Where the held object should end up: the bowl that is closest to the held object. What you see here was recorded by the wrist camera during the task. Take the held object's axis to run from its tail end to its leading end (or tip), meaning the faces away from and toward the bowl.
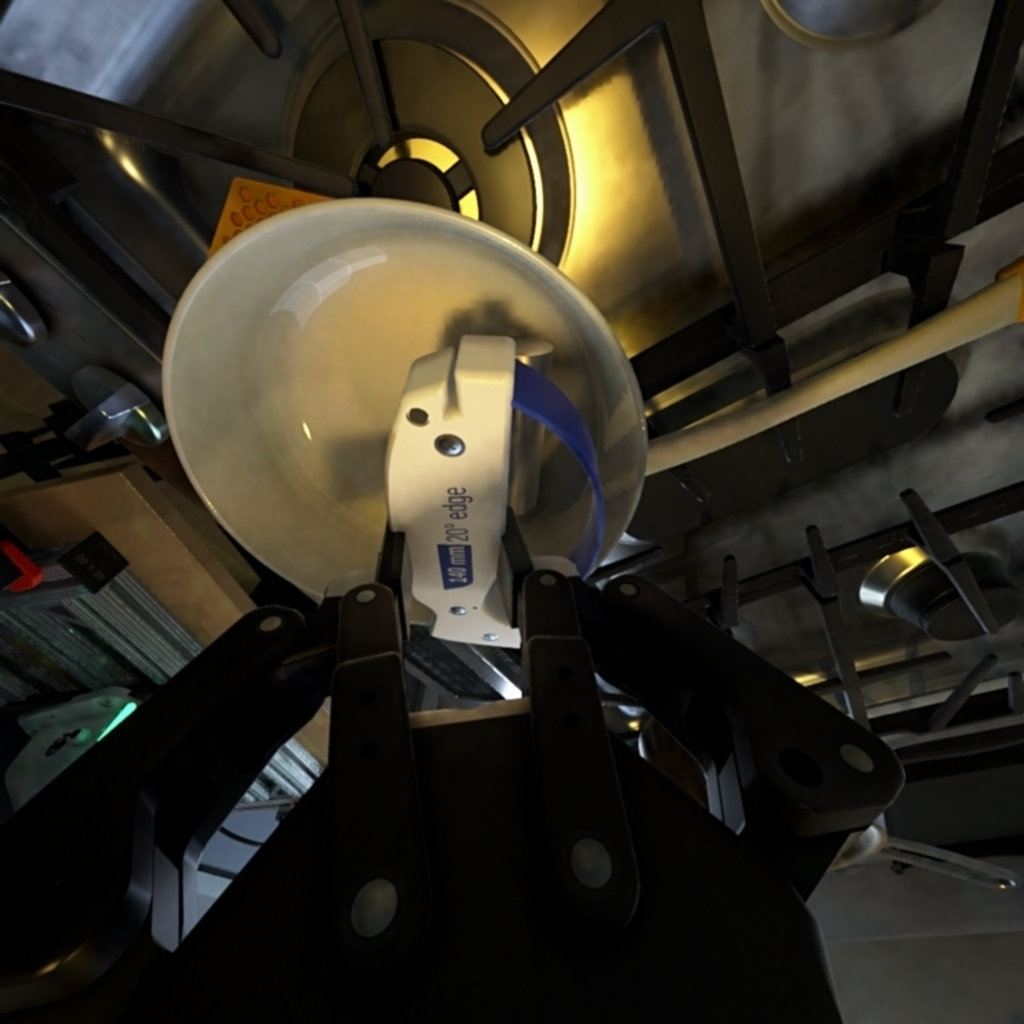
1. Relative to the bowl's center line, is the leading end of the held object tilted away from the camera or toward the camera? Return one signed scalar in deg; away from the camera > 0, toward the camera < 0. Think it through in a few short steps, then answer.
Leading end at (498, 525)
10 mm back along its center line: (497, 549)
If it were straight, that would be at (497, 544)
The difference has a component of 5.5 px away from the camera
At about 2.24 px/mm, that's 5.5 / 2.24 = 2.5 mm
Its tail end leans asin(2.5 / 10) = 14° that way, so its leading end points toward the camera
=> -14
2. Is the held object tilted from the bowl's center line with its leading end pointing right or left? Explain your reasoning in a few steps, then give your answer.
Leading end at (498, 525)
10 mm back along its center line: (497, 549)
If it were straight, that would be at (497, 544)
The difference has a component of 1.5 px right
At about 2.92 px/mm, that's 1.5 / 2.92 = 0.5 mm
Its tail end leans asin(0.5 / 10) = 3° that way, so its leading end points left
=> left
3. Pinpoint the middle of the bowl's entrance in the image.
(414, 481)
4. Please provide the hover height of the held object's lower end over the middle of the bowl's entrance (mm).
20.5 mm
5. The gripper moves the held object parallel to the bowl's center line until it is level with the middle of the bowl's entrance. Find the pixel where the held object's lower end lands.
(500, 493)
